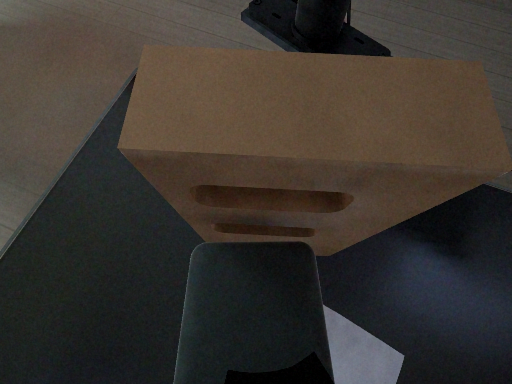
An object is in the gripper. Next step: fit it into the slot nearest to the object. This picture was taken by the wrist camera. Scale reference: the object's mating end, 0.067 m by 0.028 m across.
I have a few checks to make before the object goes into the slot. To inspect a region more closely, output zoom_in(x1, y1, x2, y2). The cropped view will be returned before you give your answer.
zoom_in(90, 94, 380, 384)
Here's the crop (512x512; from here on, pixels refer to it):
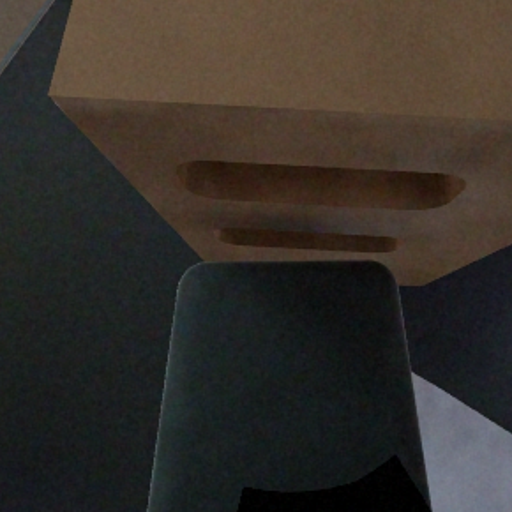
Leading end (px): [288, 270]
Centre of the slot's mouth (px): [308, 241]
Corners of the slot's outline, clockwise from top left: [209, 226], [410, 237], [392, 254], [221, 244]
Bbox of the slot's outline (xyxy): [209, 226, 410, 254]
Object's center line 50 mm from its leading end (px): [289, 446]
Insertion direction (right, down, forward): [0.05, -0.94, 0.35]
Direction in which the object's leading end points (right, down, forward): [-0.01, -0.80, 0.59]
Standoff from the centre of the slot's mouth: 13.8 mm
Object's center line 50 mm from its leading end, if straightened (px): [278, 444]
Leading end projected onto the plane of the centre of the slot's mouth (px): [290, 228]

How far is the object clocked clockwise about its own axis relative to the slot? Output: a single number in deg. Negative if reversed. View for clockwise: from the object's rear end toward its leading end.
-1

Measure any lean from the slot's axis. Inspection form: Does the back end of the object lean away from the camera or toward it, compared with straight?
The back end leans 16° toward the camera.

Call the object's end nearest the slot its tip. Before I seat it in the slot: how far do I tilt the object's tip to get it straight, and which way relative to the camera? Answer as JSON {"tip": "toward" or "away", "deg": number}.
{"tip": "toward", "deg": 16}

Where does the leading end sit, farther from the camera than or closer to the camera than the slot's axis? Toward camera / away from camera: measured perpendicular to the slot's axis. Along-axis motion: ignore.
Closer

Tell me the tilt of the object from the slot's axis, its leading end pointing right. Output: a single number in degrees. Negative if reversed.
-4

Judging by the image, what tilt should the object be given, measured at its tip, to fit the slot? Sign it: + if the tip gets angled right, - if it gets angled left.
4°

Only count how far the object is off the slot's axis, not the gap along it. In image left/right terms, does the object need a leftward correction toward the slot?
No
